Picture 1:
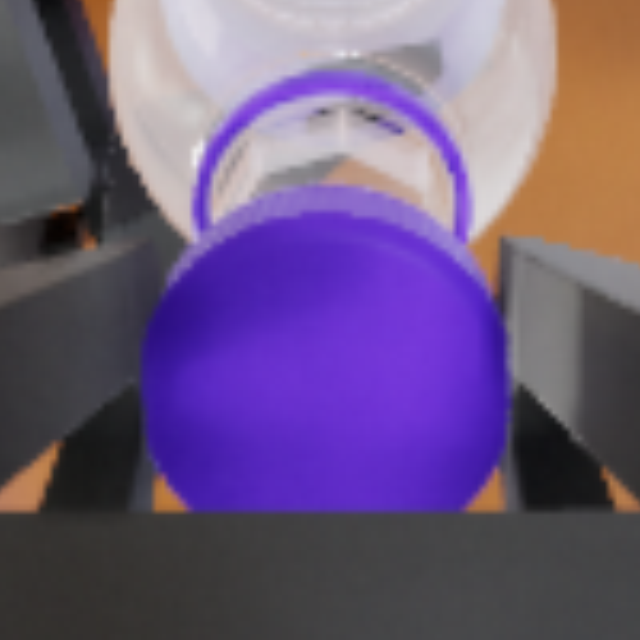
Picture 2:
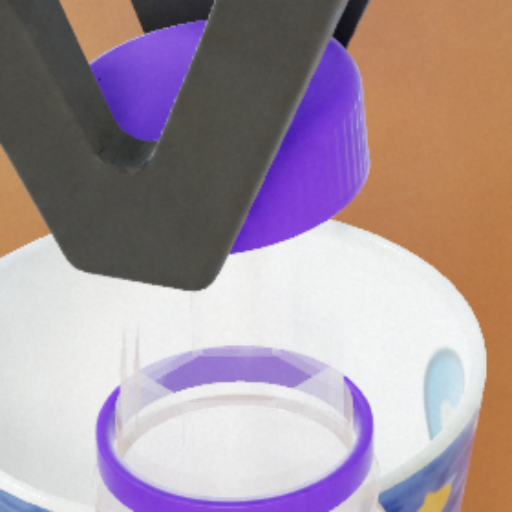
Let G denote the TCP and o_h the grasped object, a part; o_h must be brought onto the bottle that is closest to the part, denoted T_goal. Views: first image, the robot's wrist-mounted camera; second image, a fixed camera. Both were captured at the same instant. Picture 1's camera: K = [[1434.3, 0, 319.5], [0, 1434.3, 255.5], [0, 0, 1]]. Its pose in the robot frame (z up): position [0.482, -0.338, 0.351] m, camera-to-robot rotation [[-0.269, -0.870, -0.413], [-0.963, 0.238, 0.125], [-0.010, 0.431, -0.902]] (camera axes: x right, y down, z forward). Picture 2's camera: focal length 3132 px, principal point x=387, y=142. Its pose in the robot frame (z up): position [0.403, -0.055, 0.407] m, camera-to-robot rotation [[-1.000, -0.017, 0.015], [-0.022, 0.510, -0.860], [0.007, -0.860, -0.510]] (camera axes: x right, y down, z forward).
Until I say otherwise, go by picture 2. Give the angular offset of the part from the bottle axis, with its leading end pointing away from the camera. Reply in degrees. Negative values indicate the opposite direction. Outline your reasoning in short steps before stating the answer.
Leading end at x=222, y=181
10 mm back along its center line: x=208, y=93
If it were straight, that would be at x=220, y=94
The difference has a component of 1.8 px away from the camera
At about 5.06 px/mm, that's 1.8 / 5.06 = 0.4 mm
Its tail end leans asin(0.4 / 10) = 2° that way, so its leading end points toward the camera
Final answer: -2
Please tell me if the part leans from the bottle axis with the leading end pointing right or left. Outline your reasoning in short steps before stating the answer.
Leading end at x=222, y=181
10 mm back along its center line: x=208, y=93
If it were straight, that would be at x=220, y=94
The difference has a component of 12.3 px left
At about 10.21 px/mm, that's 12.3 / 10.21 = 1.2 mm
Its tail end leans asin(1.2 / 10) = 7° that way, so its leading end points right
Final answer: Right
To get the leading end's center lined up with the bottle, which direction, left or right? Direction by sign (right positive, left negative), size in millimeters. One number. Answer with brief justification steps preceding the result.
Leading end at x=222, y=181, bottle at x=233, y=344
Gap along the axis ≈ 19.8 mm
Pushed straight on, it lands at x=226, y=345
Its miss has a component of 6.4 px left
Scale that way ≈ 9.73 px/mm
Offset = 6.4 / 9.73 = 0.7 mm
Final answer: +0.7
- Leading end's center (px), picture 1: x=327, y=350
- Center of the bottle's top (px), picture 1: x=332, y=256
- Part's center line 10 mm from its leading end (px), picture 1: x=325, y=398
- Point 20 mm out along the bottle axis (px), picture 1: x=332, y=357
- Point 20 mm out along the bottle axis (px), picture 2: x=229, y=178
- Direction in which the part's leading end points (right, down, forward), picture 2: [0.12, 0.87, 0.48]
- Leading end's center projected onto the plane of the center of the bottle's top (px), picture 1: x=328, y=250
